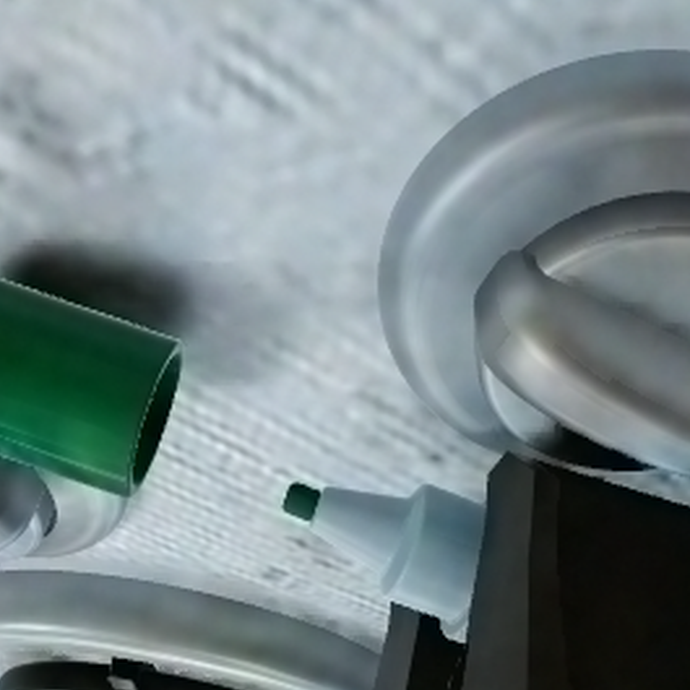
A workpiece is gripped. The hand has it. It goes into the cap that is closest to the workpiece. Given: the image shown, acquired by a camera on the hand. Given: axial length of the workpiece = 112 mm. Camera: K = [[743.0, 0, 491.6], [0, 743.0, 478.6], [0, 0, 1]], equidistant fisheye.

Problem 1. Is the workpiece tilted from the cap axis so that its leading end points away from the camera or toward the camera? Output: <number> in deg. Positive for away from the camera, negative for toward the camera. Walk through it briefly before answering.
Leading end at (285, 495)
10 mm back along its center line: (371, 528)
If it were straight, that would be at (373, 523)
The difference has a component of 0.5 px toward the camera
At about 1.5 px/mm, that's 0.5 / 1.5 = 0.3 mm
Its rear end leans asin(0.3 / 10) = 2° that way, so its leading end points away from the camera
Final answer: 2
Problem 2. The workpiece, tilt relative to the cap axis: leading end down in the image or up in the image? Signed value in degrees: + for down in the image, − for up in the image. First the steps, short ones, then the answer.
Leading end at (285, 495)
10 mm back along its center line: (371, 528)
If it were straight, that would be at (373, 523)
The difference has a component of 5.1 px down in the image
At about 9.16 px/mm, that's 5.1 / 9.16 = 0.6 mm
Its rear end leans asin(0.6 / 10) = 3° that way, so its leading end points up in the image
Final answer: -3
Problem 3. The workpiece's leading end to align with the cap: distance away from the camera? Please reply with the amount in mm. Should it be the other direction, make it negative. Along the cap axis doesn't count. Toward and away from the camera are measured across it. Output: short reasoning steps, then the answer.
Leading end at (285, 495), cap at (156, 419)
Gap along the axis ≈ 15.4 mm
Pushed straight in, it lands at (151, 451)
Its miss has a component of 4.3 px away from the camera
Scale that way ≈ 1.42 px/mm
Offset = 4.3 / 1.42 = 3.0 mm
Final answer: -3.0
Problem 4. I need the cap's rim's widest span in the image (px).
138 px
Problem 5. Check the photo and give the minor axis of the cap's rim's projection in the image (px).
21 px
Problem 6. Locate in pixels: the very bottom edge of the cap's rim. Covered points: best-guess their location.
(136, 485)
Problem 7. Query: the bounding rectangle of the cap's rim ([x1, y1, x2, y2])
[133, 354, 180, 484]
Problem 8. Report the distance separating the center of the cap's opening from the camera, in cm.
7.8 cm
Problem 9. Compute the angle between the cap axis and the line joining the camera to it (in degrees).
81°
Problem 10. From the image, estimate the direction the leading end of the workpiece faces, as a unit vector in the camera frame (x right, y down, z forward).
[-0.90, -0.36, -0.25]
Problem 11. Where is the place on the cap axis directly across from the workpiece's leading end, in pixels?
(296, 465)
